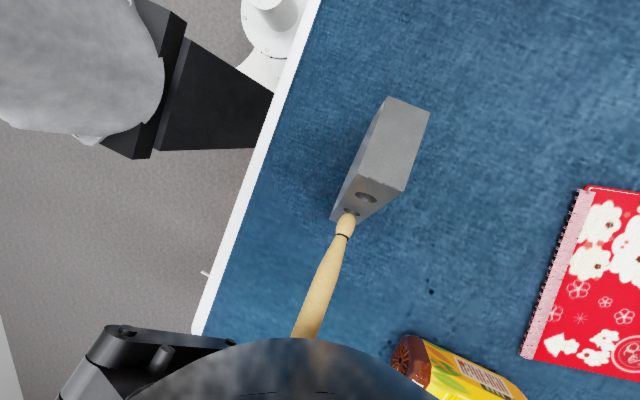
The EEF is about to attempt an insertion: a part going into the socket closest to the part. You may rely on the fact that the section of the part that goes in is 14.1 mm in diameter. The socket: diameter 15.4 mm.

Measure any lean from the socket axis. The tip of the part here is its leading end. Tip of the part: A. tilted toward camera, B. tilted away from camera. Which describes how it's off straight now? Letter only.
B
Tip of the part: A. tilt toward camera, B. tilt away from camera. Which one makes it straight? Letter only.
A
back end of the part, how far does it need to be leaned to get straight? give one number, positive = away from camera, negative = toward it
+15°
